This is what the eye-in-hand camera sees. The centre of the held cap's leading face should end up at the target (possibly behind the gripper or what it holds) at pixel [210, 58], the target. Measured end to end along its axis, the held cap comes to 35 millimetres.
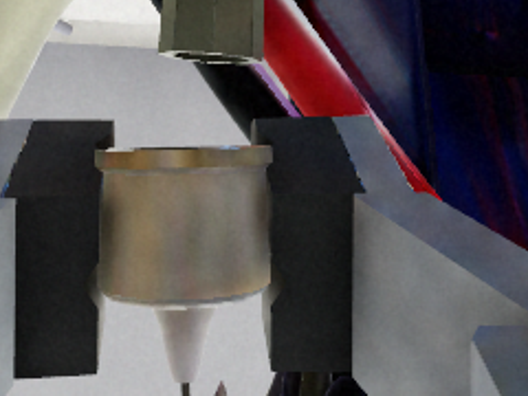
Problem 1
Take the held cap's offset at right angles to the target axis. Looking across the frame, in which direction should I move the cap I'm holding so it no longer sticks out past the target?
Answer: To the right.

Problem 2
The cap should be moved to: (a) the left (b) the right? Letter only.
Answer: b

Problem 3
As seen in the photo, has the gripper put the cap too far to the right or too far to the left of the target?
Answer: It has put it too far to the left.

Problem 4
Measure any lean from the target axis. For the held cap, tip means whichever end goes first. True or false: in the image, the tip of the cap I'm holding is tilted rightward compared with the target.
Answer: False

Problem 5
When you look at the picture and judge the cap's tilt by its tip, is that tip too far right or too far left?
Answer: The tip is too far left.

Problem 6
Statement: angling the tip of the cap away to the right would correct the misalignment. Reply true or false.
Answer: true
